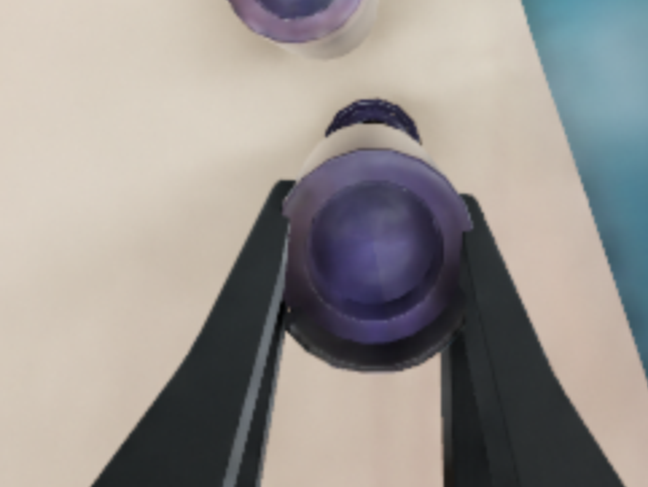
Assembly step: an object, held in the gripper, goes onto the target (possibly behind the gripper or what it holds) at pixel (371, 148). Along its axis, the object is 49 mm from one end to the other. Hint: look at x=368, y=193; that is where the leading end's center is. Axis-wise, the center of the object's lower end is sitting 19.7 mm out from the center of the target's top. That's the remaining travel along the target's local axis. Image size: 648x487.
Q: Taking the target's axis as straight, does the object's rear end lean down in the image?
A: yes

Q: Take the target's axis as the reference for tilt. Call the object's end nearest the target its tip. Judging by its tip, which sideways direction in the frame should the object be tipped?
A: Right

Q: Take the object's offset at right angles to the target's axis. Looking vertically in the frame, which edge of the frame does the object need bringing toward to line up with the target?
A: The top edge

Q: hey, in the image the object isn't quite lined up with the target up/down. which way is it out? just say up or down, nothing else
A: down

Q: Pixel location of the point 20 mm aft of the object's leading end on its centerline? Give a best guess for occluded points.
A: x=370, y=215

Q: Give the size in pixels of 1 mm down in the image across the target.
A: 4.1

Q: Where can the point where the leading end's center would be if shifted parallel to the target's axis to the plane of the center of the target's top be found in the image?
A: x=373, y=183

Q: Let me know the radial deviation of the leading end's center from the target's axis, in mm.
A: 8
